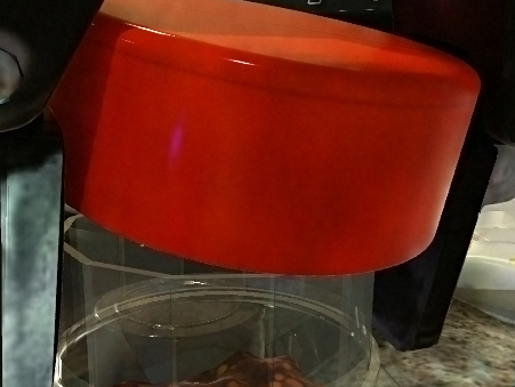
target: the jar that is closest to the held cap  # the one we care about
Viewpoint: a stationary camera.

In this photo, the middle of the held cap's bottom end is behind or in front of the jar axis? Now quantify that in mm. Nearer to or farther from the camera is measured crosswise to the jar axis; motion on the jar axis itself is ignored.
in front, 6.2 mm
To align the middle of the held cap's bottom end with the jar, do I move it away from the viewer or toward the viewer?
away
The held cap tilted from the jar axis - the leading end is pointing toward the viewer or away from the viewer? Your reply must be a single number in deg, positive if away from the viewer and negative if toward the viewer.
10.3
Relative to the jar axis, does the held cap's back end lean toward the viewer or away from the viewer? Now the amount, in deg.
toward, 10.3°
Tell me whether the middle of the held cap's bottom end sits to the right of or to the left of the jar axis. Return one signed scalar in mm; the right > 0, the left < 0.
4.5
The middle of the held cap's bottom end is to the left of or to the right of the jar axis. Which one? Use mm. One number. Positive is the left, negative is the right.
-4.5
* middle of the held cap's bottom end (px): [246, 178]
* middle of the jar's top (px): [216, 226]
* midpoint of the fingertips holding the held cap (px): [224, 358]
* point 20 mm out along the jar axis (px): [216, 99]
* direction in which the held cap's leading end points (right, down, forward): [-0.18, 0.90, 0.39]
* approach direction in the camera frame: [-0.02, 0.97, 0.24]
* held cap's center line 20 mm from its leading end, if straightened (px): [248, 37]
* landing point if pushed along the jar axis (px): [245, 237]
